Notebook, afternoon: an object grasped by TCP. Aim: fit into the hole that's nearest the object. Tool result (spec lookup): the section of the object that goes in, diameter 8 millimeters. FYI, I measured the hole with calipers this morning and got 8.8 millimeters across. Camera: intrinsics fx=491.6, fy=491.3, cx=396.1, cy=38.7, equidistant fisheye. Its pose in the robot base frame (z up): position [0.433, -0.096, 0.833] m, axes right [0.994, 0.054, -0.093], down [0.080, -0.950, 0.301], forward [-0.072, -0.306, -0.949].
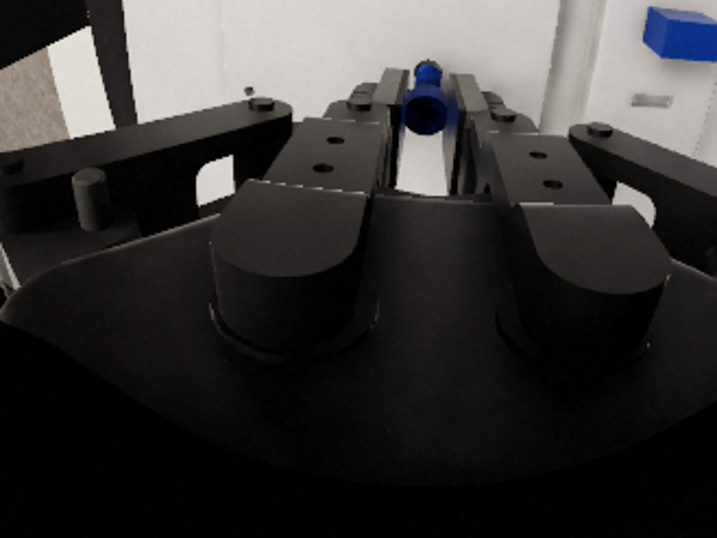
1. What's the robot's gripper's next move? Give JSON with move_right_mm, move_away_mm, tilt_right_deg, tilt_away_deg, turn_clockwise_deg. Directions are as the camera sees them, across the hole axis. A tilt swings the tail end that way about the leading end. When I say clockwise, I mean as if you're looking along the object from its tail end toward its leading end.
{"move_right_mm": -0.1, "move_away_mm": -0.4, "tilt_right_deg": -1, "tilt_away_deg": -2, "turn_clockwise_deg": 0}
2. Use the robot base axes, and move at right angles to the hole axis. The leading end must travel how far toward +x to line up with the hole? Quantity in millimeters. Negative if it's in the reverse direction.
-0.1
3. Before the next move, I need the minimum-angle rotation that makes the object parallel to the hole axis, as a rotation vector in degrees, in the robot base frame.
[-2, -1, 0]
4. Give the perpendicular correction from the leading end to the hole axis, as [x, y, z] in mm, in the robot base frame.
[-0.1, 0.4, 0.0]
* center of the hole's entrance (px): (428, 73)
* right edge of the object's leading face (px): (440, 76)
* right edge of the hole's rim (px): (441, 74)
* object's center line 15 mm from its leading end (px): (427, 95)
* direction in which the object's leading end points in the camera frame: [0.08, -0.33, 0.94]
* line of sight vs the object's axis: 23°
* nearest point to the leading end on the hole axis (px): (428, 74)
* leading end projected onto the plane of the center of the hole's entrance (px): (428, 74)
